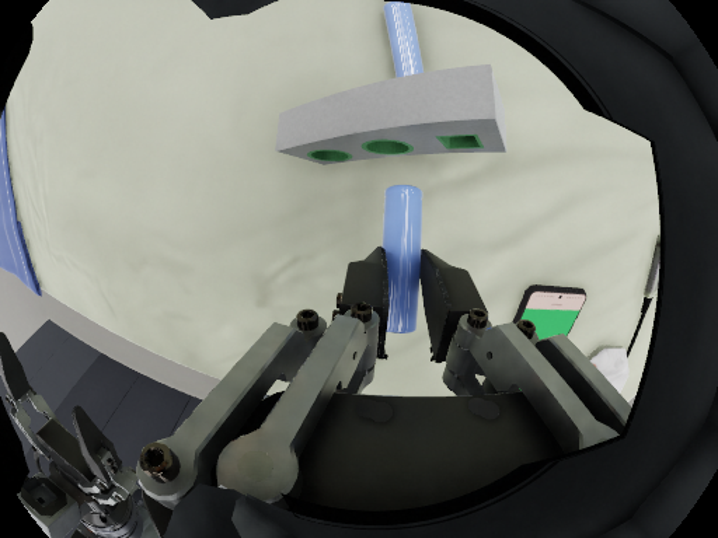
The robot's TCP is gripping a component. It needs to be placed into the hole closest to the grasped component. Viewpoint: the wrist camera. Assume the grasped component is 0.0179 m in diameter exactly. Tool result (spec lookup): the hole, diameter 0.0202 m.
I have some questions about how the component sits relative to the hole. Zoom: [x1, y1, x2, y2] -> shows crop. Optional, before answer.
[220, 90, 490, 360]
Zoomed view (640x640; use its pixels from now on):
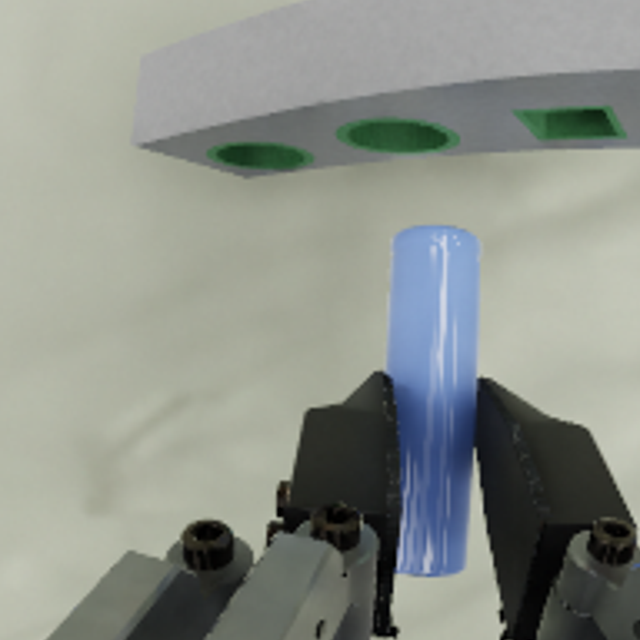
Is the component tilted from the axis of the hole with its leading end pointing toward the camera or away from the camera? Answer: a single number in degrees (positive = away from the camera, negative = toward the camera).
10
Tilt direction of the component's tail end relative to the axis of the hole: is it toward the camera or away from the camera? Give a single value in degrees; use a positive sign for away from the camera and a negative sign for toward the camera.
-10
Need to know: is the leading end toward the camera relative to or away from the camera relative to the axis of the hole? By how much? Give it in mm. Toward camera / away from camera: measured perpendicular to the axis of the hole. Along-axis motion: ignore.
Can't tell exactly from this view: probably between 1 mm toward and 9 mm away. A closer look or another angle would help.
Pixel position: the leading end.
[436, 238]
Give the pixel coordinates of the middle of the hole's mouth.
[397, 137]
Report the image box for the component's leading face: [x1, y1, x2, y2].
[391, 222, 481, 251]
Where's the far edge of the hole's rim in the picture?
[398, 151]
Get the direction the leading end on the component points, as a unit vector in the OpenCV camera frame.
[0.06, -1.00, 0.04]
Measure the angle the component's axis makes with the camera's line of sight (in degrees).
71
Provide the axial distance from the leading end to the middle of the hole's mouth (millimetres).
20
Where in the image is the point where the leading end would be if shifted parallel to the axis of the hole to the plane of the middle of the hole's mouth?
[439, 143]
